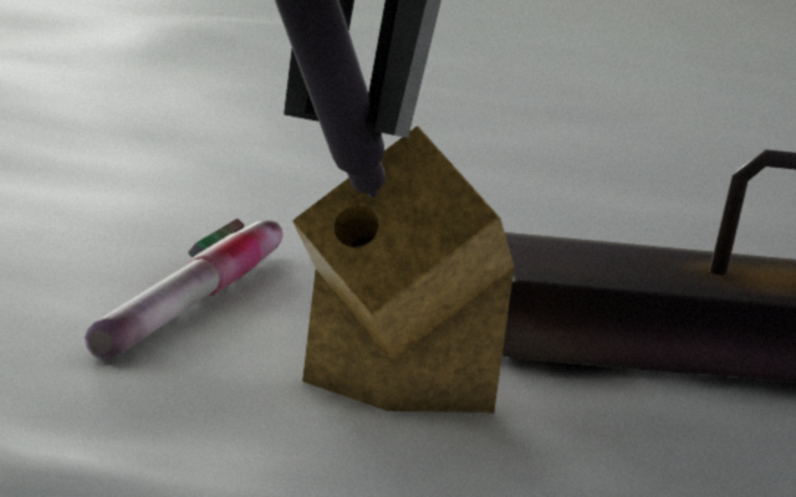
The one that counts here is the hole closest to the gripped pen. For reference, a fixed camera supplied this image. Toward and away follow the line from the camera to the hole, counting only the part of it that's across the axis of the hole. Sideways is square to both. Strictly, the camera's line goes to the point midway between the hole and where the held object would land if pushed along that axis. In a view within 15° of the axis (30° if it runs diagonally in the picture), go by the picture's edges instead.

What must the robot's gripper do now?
Move the gripped pen 6.1 mm left and 2.1 mm to the near side. Then guide it straight in.

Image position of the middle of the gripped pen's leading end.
(373, 194)

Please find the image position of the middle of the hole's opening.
(356, 226)

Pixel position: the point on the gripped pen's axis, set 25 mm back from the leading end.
(355, 141)

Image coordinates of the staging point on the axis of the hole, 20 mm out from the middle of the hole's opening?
(339, 188)

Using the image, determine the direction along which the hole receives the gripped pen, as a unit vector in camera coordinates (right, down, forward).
[0.16, 0.39, 0.91]

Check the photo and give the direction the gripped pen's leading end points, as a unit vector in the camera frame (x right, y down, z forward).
[0.14, 0.42, 0.90]

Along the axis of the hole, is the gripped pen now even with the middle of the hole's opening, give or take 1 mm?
No

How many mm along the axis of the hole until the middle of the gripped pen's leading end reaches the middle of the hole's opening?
6.6 mm

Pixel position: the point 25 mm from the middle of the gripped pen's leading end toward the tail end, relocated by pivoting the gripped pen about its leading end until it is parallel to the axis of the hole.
(353, 144)

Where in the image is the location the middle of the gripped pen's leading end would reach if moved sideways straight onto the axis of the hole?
(350, 213)

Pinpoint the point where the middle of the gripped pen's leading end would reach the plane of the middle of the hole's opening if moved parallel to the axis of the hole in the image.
(378, 207)
